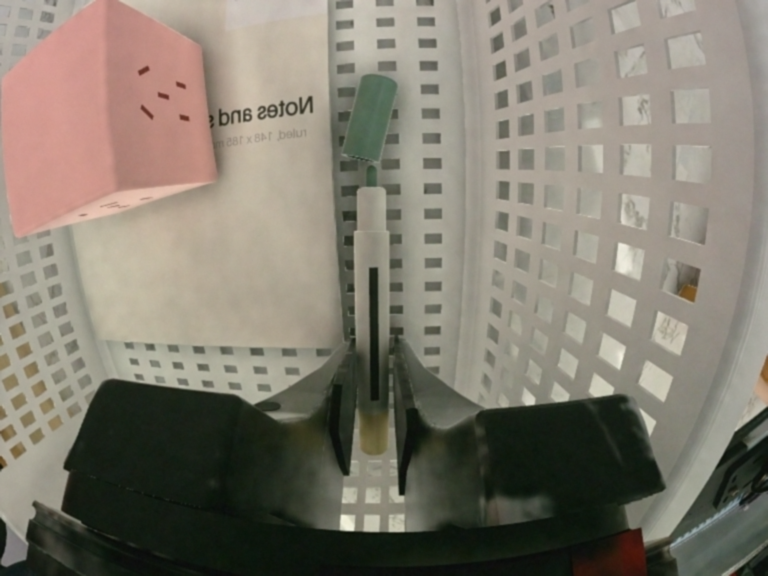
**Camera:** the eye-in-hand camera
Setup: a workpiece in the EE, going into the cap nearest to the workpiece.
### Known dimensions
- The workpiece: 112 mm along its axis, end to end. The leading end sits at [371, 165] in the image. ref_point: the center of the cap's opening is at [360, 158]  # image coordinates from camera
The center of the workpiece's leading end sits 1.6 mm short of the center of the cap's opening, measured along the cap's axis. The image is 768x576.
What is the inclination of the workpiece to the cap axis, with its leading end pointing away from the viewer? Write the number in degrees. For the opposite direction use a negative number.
5

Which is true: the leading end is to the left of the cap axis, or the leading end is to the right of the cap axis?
Right

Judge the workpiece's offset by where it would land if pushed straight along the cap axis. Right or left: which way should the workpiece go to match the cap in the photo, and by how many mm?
Left, 4 mm

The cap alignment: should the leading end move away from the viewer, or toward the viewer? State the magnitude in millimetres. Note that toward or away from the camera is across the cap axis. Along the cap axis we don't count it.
Can't tell exactly from this view: probably between 8 mm toward and 11 mm away. I'd look again from closer, or from another side.

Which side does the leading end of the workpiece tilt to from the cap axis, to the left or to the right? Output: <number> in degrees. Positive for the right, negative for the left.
-13

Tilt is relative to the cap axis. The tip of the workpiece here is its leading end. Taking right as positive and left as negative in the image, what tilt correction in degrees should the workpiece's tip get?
13°

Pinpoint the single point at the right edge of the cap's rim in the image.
[374, 161]

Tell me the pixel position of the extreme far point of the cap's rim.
[360, 159]

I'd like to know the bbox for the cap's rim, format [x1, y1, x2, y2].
[346, 155, 374, 161]

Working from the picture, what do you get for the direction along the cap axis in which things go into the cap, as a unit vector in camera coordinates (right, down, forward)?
[0.23, -0.94, -0.26]

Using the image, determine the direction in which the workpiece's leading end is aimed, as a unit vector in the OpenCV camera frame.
[0.00, -0.98, -0.19]

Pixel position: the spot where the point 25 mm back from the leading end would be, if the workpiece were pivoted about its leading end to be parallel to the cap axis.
[355, 234]

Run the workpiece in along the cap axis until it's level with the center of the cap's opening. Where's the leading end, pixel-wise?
[372, 161]
